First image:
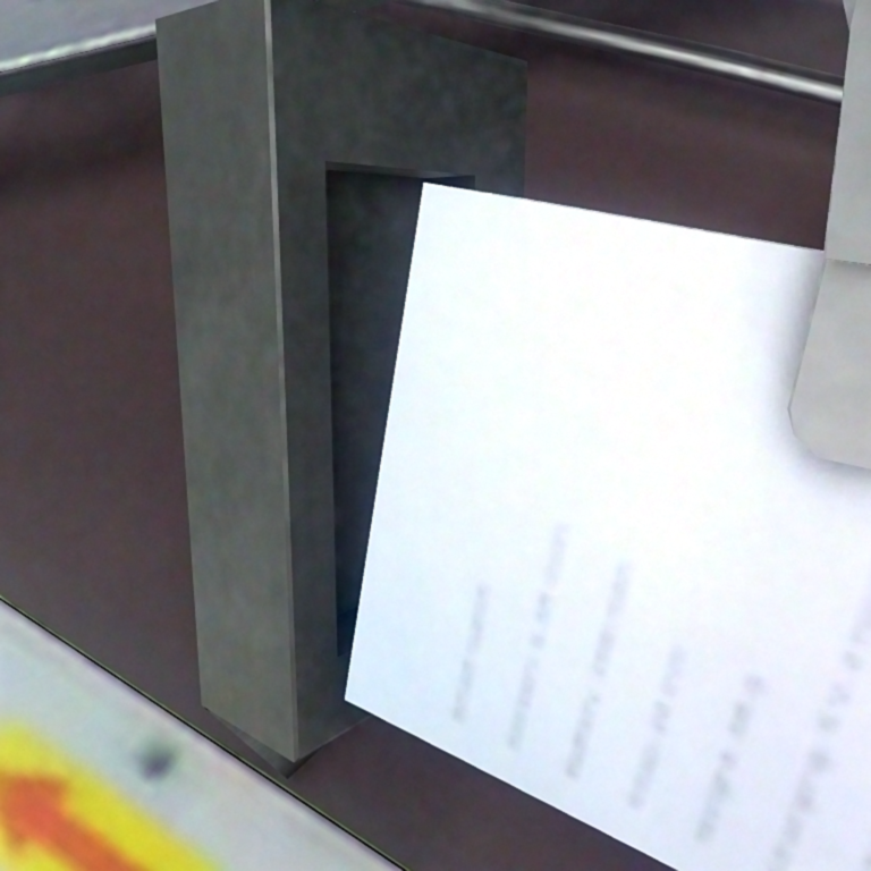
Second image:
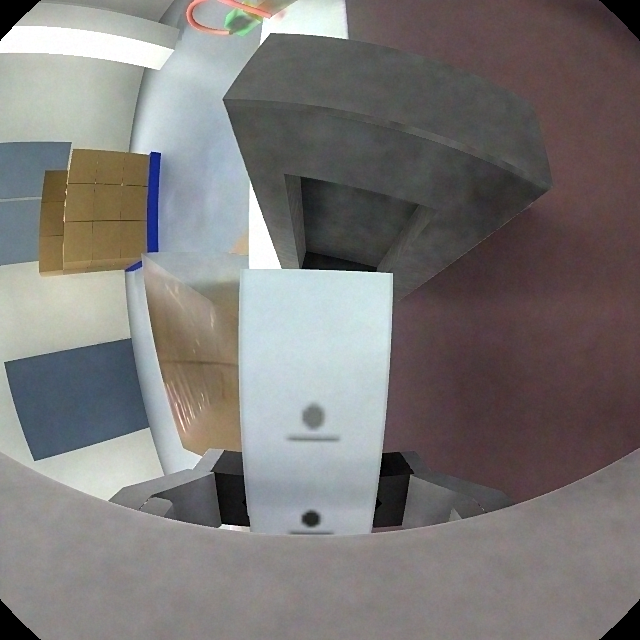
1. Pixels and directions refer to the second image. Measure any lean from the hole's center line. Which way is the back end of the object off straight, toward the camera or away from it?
Away from the camera, by 10°.
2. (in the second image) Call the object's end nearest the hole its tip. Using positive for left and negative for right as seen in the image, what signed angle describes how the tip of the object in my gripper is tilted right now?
11°
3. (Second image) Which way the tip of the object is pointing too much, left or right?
It points too much to the left.
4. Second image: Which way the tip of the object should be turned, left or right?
It should be turned to the right.
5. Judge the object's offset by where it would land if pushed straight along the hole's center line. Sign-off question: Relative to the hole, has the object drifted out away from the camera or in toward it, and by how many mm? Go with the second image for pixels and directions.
Out away from the camera, 2.7 mm
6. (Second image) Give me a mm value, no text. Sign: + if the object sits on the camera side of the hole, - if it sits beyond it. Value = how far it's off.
-2.7
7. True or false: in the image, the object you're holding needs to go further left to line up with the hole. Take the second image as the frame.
False
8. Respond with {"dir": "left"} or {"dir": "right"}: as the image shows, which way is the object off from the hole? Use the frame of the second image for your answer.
{"dir": "left"}
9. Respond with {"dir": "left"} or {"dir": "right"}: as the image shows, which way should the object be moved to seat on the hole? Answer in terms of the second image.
{"dir": "right"}
